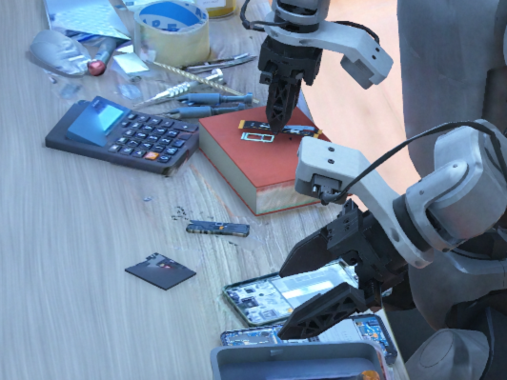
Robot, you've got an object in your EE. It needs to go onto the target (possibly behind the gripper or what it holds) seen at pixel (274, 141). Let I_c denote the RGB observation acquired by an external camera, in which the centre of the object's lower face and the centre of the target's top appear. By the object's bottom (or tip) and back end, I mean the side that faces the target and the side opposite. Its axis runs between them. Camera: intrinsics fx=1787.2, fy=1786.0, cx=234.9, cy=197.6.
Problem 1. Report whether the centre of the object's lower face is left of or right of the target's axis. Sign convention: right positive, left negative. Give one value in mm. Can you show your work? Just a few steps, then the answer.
Bottom at (279, 130), target at (274, 141)
Gap along the axis ≈ 9.4 mm
Pushed straight on, it lands at (279, 137)
Its miss has a component of 4.7 px right
Scale that way ≈ 0.91 px/mm
Offset = 4.7 / 0.91 = 5.2 mm
So: 5.2
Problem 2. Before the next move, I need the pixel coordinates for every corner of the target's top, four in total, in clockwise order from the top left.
(197, 118), (291, 99), (355, 165), (256, 187)
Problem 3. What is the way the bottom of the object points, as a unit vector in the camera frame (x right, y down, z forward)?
[-0.01, 0.86, 0.52]
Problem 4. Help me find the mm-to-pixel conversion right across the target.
0.9
